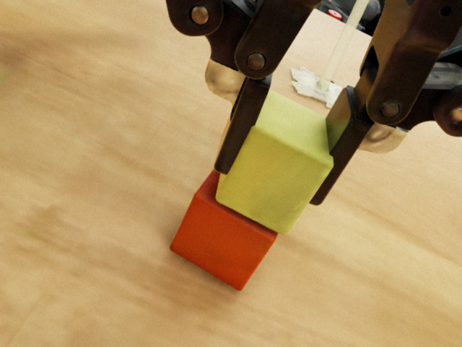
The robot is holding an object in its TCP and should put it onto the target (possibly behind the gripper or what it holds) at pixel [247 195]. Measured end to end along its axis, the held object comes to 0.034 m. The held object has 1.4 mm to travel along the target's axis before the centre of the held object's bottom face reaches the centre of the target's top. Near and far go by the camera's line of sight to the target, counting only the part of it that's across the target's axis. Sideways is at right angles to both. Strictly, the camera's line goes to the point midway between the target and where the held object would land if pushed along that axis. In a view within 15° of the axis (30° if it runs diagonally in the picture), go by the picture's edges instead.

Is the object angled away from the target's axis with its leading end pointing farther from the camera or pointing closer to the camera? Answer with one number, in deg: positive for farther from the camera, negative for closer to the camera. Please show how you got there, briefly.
Leading end at (253, 193)
30 mm back along its center line: (287, 131)
If it were straight, that would be at (288, 132)
The difference has a component of 0.6 px farther from the camera
At about 1.52 px/mm, that's 0.6 / 1.52 = 0.4 mm
Its top leans asin(0.4 / 30) = 1° that way, so its leading end points closer to the camera
Answer: -1
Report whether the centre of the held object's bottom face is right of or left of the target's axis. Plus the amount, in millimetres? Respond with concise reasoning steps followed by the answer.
Leading end at (253, 193), target at (247, 195)
Gap along the axis ≈ 1.4 mm
Pushed straight on, it lands at (251, 196)
Its miss has a component of 4.0 px right
Scale that way ≈ 2.69 px/mm
Offset = 4.0 / 2.69 = 1.5 mm
Answer: Right, 1.5 mm
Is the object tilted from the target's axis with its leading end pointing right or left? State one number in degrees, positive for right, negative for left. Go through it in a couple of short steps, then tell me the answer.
Leading end at (253, 193)
30 mm back along its center line: (287, 131)
If it were straight, that would be at (288, 132)
The difference has a component of 1.4 px left
At about 3.02 px/mm, that's 1.4 / 3.02 = 0.5 mm
Its top leans asin(0.5 / 30) = 1° that way, so its leading end points right
Answer: +1
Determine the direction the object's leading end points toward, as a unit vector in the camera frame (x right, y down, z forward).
[-0.35, 0.72, 0.60]
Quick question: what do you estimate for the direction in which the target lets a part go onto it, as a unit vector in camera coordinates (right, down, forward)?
[-0.36, 0.70, 0.61]
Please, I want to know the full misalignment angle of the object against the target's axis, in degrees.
1 degree
